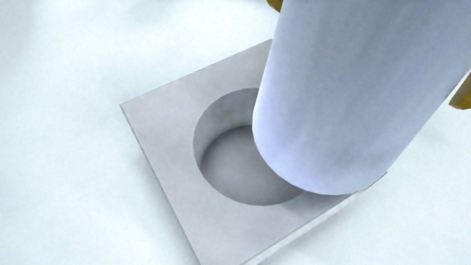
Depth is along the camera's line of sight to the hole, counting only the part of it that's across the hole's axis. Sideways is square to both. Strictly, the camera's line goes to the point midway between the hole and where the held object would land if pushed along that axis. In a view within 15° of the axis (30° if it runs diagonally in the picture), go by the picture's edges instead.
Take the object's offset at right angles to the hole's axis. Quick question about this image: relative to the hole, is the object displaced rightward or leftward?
It's displaced rightward.
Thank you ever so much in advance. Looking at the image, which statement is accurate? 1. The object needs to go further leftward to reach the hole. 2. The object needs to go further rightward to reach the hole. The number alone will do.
1
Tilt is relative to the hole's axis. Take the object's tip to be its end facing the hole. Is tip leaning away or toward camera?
toward
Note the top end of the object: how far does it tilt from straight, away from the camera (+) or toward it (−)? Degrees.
2°
